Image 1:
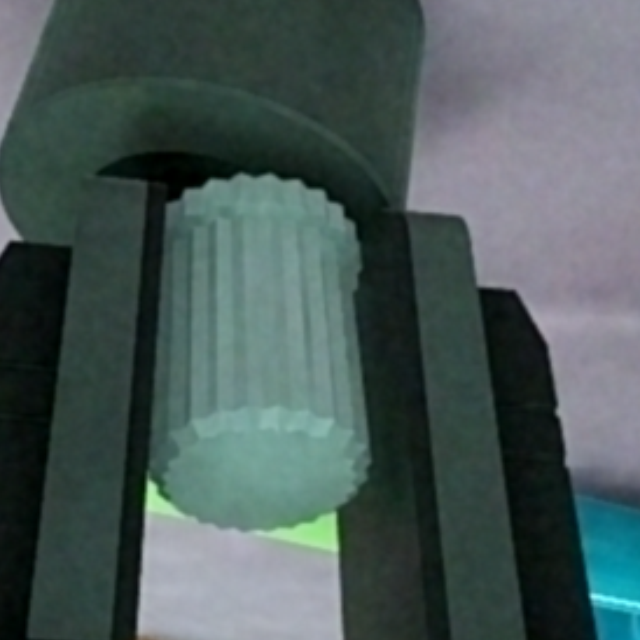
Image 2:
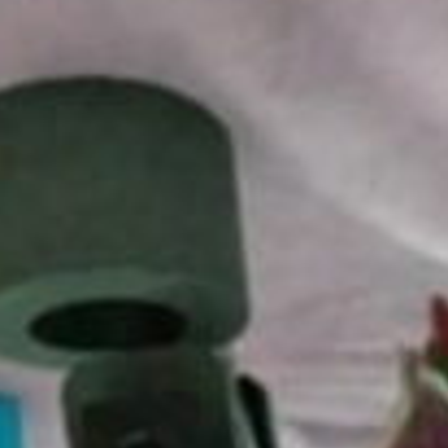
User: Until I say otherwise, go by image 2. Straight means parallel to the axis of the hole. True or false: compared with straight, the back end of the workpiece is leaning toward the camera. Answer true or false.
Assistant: false
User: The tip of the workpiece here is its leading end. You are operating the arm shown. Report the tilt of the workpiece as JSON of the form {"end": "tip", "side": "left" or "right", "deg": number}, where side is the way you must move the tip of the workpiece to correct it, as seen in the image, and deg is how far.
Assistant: {"end": "tip", "side": "right", "deg": 12}
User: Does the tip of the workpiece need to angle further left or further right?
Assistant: Further right
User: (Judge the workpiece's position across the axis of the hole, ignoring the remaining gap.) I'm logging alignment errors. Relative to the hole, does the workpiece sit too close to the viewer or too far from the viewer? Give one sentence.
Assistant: It sits too far from the viewer.
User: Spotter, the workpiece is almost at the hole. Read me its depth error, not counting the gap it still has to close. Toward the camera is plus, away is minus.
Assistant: -3.5 mm
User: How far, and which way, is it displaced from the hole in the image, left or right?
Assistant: 7.3 mm right
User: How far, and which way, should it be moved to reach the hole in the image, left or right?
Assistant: 7.3 mm left
